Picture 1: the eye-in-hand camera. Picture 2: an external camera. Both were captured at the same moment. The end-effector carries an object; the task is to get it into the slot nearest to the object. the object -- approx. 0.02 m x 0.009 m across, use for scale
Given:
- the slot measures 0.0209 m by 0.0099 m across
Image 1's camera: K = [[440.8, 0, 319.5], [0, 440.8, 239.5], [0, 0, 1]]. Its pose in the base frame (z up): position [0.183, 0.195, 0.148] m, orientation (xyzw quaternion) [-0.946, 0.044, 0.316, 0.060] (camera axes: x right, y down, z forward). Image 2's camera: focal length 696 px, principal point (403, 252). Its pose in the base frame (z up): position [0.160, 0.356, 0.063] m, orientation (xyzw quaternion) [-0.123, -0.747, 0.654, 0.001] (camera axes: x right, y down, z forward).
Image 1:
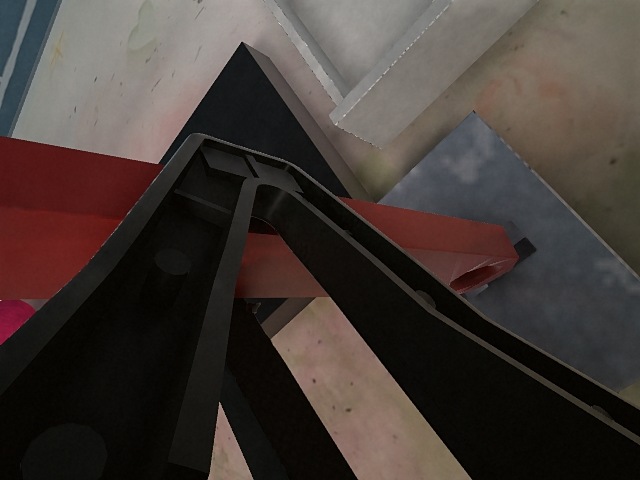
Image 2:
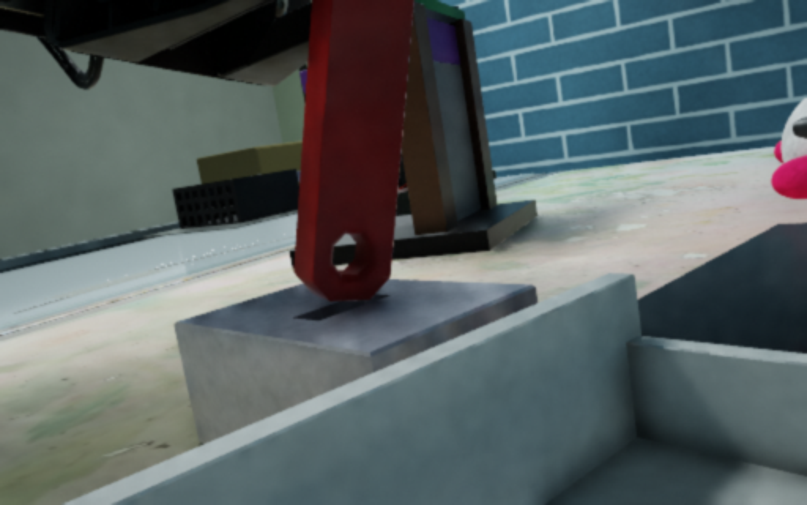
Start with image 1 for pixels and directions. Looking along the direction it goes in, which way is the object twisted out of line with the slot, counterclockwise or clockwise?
It's twisted 10° clockwise out of line.
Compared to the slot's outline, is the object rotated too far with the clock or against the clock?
with
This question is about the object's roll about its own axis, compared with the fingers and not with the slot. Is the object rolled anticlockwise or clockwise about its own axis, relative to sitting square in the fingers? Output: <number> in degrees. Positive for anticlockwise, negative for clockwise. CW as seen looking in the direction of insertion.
-15
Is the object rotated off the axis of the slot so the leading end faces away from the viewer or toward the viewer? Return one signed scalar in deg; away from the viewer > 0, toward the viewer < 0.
-14
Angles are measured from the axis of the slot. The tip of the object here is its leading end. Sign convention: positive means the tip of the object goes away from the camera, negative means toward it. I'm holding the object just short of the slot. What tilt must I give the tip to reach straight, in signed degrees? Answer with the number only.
14
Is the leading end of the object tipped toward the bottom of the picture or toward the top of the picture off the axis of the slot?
Up
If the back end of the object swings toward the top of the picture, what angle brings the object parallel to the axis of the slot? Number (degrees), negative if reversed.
2
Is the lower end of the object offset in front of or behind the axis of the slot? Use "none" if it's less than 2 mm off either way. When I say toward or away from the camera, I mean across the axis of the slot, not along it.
none
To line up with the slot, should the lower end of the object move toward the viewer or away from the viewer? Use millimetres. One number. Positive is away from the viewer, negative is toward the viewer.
0.1
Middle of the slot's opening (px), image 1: (489, 260)
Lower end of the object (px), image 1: (487, 263)
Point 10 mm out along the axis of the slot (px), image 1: (477, 258)
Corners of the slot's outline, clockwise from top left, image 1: (447, 270), (510, 219), (537, 249), (469, 300)
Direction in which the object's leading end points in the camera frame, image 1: [0.78, 0.07, 0.62]
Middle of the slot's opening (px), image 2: (342, 306)
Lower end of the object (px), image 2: (341, 296)
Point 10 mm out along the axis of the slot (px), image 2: (334, 262)
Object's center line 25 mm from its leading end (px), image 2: (349, 184)
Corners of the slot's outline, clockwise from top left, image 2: (291, 317), (363, 293), (391, 295), (318, 321)
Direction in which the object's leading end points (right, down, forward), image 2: [-0.09, 0.99, 0.12]
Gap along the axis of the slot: 2.0 mm
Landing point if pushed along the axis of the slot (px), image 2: (342, 305)
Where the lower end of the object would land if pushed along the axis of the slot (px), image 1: (489, 263)
